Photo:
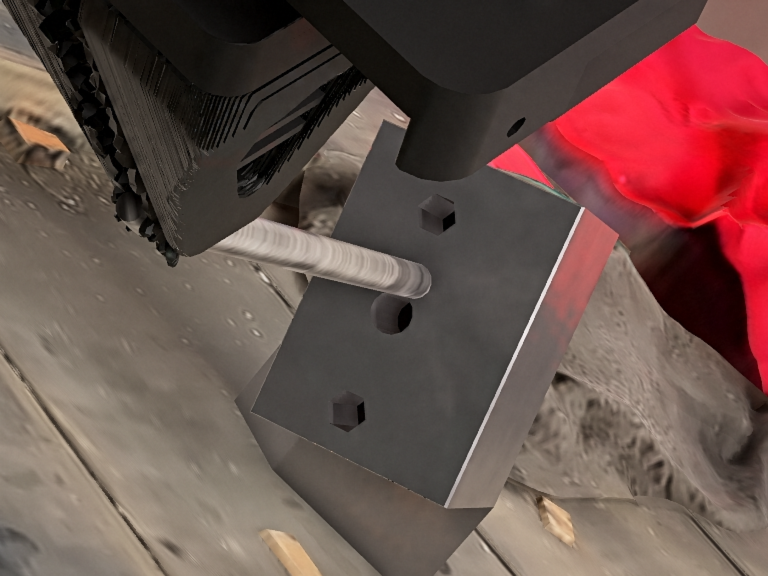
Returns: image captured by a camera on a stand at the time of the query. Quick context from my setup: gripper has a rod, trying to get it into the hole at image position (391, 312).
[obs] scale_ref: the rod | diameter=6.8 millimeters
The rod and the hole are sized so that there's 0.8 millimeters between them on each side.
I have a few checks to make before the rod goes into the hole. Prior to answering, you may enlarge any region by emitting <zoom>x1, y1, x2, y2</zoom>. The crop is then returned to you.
<zoom>340, 180, 530, 370</zoom>
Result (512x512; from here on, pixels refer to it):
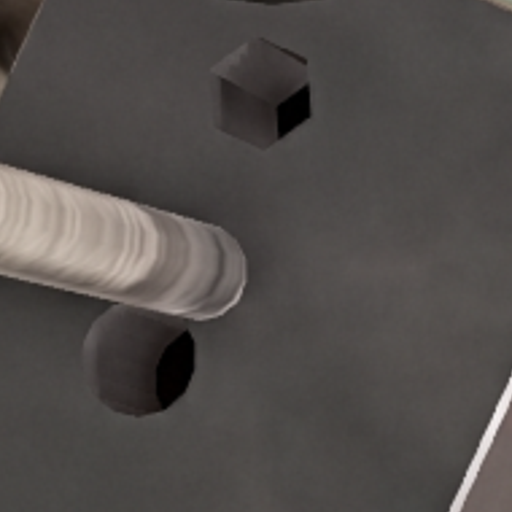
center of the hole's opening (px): (138, 357)
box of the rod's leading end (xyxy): [154, 224, 246, 319]
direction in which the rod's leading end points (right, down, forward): [0.30, 0.07, 0.95]
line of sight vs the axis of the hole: 15°
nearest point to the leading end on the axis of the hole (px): (131, 355)
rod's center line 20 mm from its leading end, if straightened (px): (128, 242)
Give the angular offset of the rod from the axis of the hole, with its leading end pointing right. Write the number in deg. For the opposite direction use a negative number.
3
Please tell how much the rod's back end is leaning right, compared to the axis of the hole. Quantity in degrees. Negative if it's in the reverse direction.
-3
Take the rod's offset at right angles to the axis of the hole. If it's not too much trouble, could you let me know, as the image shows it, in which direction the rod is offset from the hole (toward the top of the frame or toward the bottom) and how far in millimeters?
Toward the top of the frame, 5.7 mm
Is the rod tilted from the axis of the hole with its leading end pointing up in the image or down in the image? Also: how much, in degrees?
1° up
